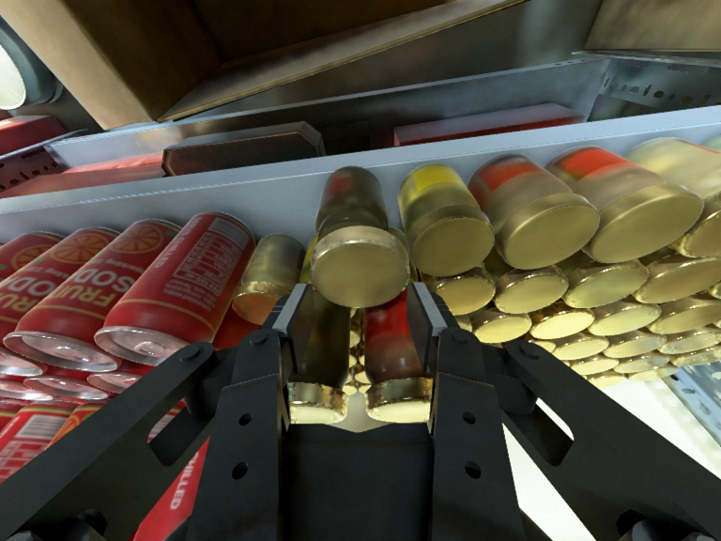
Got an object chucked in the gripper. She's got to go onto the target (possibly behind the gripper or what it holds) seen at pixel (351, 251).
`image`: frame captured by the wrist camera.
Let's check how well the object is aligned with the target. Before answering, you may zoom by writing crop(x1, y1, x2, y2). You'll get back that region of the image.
crop(250, 130, 430, 310)
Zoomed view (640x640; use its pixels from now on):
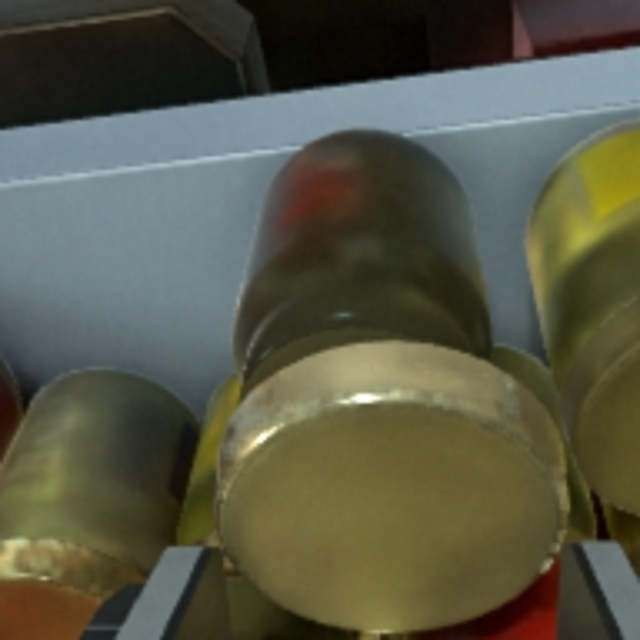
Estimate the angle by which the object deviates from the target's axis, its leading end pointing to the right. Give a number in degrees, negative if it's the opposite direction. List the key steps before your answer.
Leading end at (391,481)
10 mm back along its center line: (391,532)
If it were straight, that would be at (391,532)
The difference has a component of 0.3 px to the right
At about 7.12 px/mm, that's 0.3 / 7.12 = 0.0 mm
Its rear end leans asin(0.0 / 10) = 0° that way
So: 0
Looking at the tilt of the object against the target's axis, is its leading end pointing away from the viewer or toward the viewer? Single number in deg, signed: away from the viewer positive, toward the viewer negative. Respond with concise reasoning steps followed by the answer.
Leading end at (391,481)
10 mm back along its center line: (391,532)
If it were straight, that would be at (391,532)
The difference has a component of 0.1 px toward the viewer
At about 4.75 px/mm, that's 0.1 / 4.75 = 0.0 mm
Its rear end leans asin(0.0 / 10) = 0° that way
So: 0
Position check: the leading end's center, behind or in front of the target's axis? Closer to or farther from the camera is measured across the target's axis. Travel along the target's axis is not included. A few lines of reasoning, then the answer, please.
Leading end at (391,481), target at (359,431)
Gap along the axis ≈ 22.5 mm
Pushed straight on, it lands at (390,387)
Its miss has a component of 44.1 px toward the viewer
Scale that way ≈ 4.49 px/mm
Offset = 44.1 / 4.49 = 9.8 mm
So: In front
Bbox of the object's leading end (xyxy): [218, 337, 563, 588]
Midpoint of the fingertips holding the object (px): (392,616)
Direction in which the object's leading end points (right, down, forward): [-0.01, -0.72, 0.70]
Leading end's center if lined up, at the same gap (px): (356,525)
